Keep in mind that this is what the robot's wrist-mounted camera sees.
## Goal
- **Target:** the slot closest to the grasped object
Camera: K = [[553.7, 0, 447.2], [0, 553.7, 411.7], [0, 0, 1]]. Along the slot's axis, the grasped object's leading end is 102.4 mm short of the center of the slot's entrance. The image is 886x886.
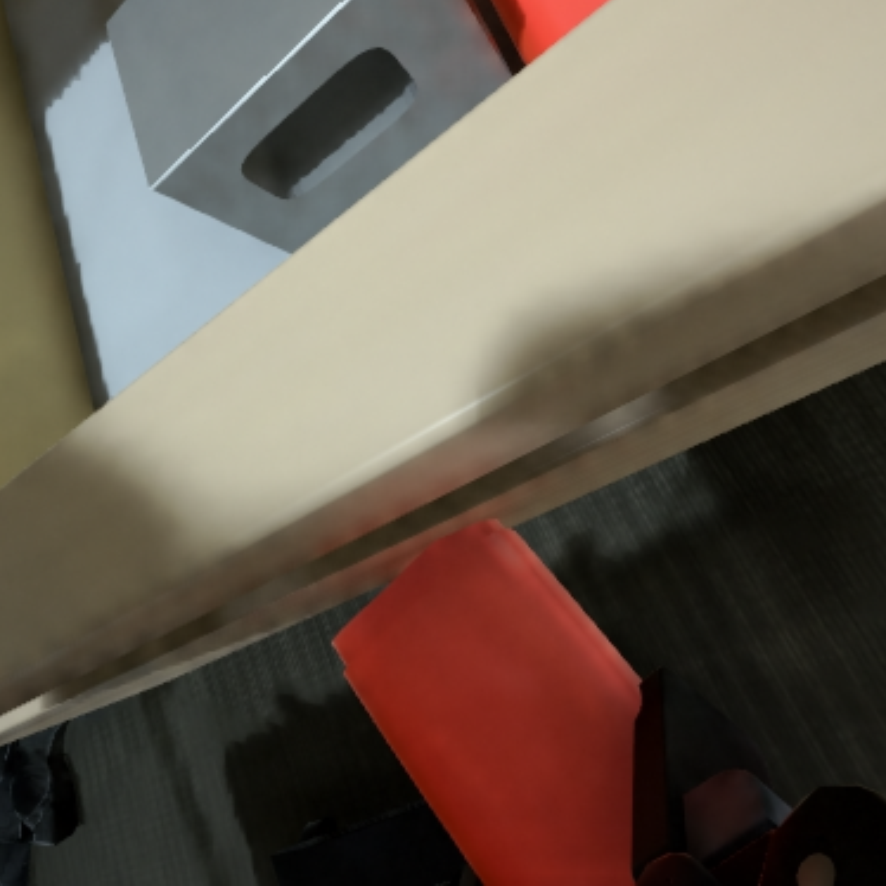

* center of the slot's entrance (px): (328, 132)
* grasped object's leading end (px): (412, 575)
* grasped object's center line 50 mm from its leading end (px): (579, 801)
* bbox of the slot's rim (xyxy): [241, 49, 415, 197]
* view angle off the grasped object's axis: 78°
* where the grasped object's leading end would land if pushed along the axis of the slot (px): (279, 190)
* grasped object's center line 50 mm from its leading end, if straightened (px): (501, 836)
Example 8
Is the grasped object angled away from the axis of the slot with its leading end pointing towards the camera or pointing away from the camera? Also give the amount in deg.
away, 10°
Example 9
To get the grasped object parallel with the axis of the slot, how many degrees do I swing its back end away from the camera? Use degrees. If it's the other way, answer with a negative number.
10
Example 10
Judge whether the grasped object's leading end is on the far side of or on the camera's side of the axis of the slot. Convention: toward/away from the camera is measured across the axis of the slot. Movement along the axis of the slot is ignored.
far side
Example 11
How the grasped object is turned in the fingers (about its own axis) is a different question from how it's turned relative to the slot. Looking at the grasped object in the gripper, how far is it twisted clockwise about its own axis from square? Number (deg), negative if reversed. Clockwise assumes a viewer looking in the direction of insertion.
12
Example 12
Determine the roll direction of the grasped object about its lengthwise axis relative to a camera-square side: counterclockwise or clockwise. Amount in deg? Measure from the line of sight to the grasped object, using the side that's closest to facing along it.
counterclockwise, 23°
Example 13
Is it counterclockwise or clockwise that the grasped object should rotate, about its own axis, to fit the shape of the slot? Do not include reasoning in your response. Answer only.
counterclockwise
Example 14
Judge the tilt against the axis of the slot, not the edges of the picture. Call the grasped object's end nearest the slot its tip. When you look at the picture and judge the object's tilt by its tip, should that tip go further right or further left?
The tip should go further right.
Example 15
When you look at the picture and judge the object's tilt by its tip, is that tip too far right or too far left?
The tip is too far left.
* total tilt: 21°
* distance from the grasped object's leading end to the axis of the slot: 21 mm
